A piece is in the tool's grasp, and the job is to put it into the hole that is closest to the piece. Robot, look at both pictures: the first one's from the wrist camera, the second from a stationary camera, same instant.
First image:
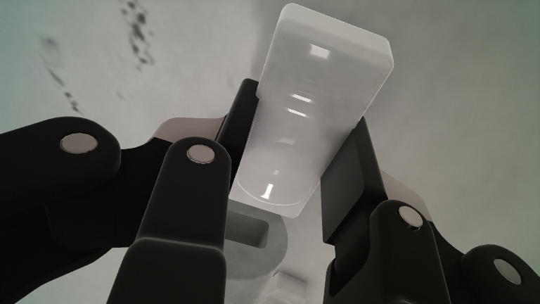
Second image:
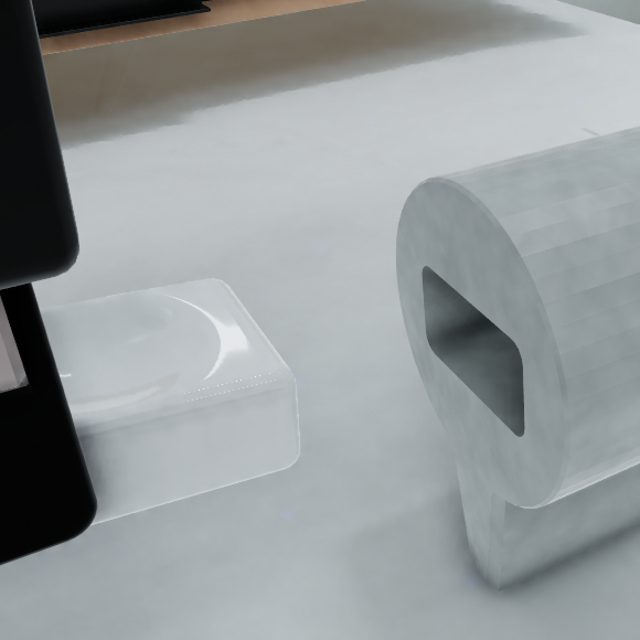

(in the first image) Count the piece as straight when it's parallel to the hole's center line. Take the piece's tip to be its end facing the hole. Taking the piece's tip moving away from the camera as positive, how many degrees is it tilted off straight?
7°

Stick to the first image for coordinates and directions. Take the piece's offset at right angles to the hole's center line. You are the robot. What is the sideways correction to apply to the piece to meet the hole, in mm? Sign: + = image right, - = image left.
-5.0 mm

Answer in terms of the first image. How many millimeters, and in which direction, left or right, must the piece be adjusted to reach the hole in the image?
5.0 mm, left

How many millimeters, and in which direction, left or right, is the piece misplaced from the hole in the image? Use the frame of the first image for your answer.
5.0 mm, right

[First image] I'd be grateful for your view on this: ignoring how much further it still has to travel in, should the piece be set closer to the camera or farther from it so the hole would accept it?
farther

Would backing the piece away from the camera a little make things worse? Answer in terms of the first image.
No

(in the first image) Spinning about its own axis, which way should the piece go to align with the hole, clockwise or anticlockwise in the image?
It should go anticlockwise.
